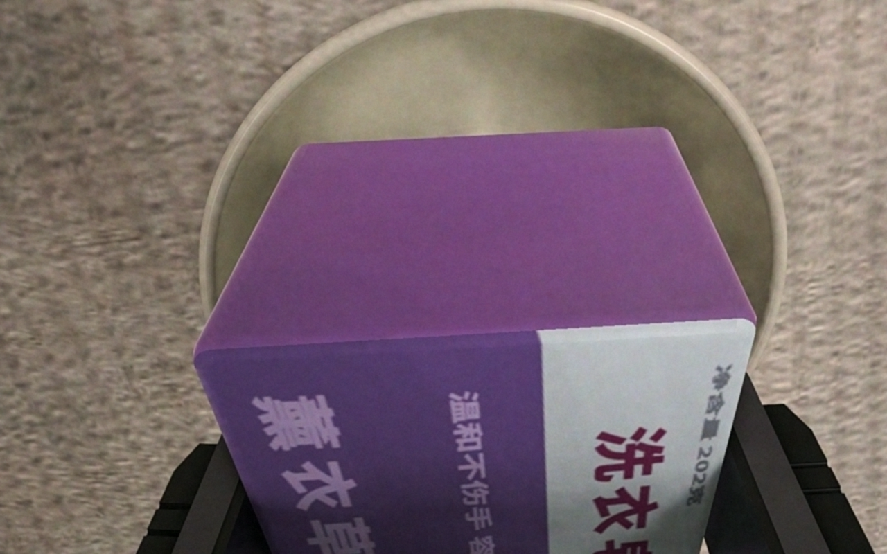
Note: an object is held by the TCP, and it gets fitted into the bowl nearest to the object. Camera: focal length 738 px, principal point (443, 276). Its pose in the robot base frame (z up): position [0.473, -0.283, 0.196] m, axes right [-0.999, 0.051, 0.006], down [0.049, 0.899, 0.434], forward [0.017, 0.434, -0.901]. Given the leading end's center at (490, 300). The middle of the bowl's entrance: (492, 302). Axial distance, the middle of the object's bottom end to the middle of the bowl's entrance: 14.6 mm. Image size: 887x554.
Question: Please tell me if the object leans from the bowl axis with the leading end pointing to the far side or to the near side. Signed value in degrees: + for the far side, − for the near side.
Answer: -12
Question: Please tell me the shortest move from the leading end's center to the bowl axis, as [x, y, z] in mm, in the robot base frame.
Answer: [-1.2, 8.2, 0.0]
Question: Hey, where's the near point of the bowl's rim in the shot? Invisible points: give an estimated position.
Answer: (452, 11)
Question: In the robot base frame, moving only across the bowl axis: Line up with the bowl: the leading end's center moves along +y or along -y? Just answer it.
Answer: +y
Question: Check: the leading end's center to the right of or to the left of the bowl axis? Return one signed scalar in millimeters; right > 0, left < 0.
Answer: 0
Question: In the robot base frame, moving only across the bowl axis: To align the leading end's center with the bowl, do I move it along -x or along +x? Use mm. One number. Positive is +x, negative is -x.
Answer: -1
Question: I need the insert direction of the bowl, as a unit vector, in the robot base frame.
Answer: [0.00, 0.00, -1.00]
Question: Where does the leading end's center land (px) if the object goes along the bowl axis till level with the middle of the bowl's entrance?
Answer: (485, 267)
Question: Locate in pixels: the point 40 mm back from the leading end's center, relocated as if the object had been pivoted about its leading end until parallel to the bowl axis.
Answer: (508, 436)
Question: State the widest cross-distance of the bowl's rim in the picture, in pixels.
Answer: 565 px
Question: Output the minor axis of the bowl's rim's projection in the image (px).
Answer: 500 px
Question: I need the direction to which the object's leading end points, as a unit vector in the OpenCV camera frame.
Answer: [-0.04, -0.61, 0.79]
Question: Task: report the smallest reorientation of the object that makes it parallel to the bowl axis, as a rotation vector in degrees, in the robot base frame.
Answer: [12, 2, 0]
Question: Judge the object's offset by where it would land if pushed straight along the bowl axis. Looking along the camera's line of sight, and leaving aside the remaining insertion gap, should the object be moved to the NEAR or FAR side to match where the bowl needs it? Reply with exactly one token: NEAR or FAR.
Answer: FAR
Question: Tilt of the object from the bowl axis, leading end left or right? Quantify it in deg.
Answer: 0°
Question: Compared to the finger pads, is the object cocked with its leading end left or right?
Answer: left
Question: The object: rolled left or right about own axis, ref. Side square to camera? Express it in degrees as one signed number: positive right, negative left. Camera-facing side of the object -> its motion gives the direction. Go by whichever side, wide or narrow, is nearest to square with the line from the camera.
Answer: +4
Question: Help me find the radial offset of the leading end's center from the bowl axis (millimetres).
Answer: 8 mm
